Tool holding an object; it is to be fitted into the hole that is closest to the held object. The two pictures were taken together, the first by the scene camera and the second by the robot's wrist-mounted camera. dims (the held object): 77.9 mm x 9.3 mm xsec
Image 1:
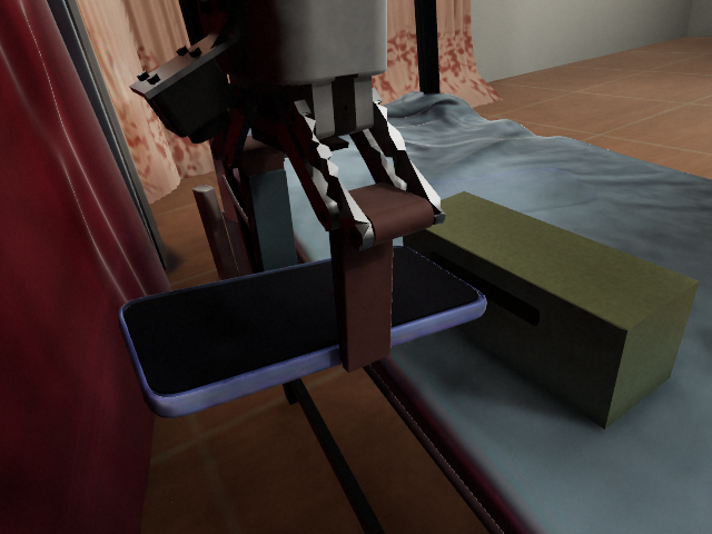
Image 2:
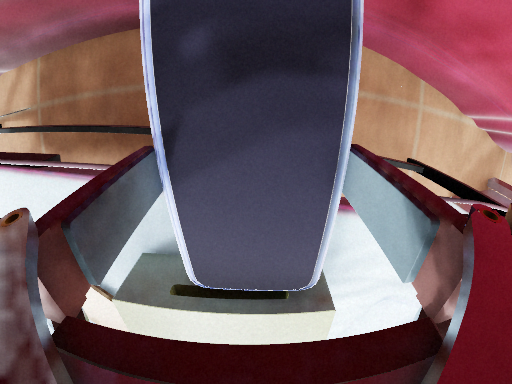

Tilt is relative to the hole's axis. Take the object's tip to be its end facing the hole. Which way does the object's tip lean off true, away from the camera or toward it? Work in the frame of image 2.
Away
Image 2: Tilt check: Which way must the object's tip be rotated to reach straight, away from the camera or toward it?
The tip must be rotated 11° toward the camera.
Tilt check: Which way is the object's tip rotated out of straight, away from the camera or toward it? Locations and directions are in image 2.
The tip is rotated 11° away from the camera.
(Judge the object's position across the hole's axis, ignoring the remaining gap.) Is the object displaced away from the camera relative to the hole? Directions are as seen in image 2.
No
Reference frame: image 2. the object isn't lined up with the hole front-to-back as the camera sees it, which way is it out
forward, toward the camera
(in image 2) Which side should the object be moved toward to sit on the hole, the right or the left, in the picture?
left
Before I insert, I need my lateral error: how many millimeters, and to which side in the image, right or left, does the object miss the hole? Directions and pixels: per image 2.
16.6 mm, right
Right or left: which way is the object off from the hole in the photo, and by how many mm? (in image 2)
Right, 16.6 mm
